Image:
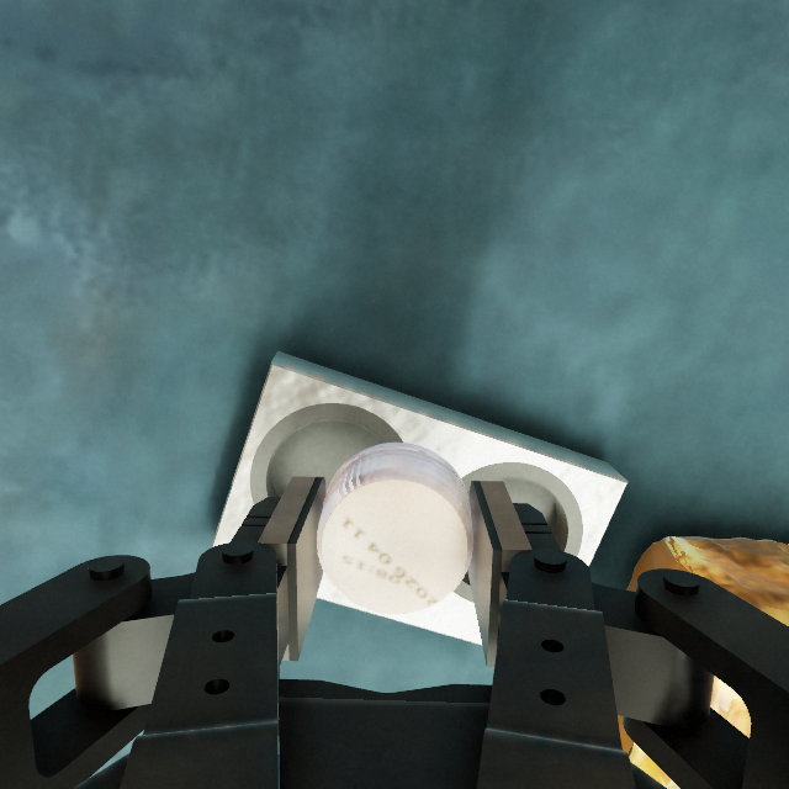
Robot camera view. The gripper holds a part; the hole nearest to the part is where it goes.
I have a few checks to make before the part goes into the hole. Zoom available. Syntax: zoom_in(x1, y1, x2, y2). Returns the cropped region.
zoom_in(160, 310, 550, 700)
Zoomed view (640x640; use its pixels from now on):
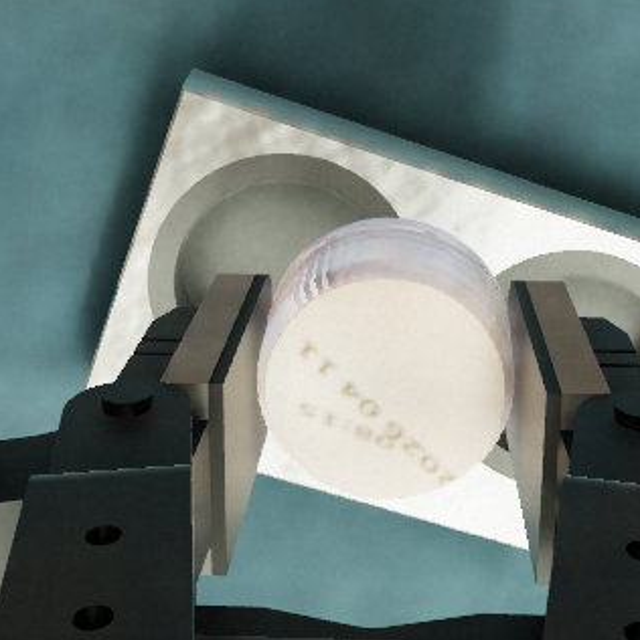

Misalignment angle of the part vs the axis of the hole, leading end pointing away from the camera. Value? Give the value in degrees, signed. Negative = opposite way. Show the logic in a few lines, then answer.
If it were straight, the part would be seen about 24° from end-on
It's seen about 23° from end-on
Its back end leans 24 - 23 = 1° towards the camera, so its leading end points away from the camera
Final answer: 1

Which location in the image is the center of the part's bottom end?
(388, 331)

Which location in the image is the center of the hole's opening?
(283, 283)

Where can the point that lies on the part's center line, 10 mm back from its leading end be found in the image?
(387, 362)

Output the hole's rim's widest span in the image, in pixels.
217

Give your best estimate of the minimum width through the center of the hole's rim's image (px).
202

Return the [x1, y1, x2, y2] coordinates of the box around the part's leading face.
[269, 217, 508, 440]

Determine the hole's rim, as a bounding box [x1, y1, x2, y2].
[173, 179, 390, 382]

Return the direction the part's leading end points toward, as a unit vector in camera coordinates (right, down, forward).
[0.02, -0.22, 0.98]

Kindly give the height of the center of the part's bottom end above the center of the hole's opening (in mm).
22.4

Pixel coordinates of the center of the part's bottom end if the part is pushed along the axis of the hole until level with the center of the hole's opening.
(378, 273)
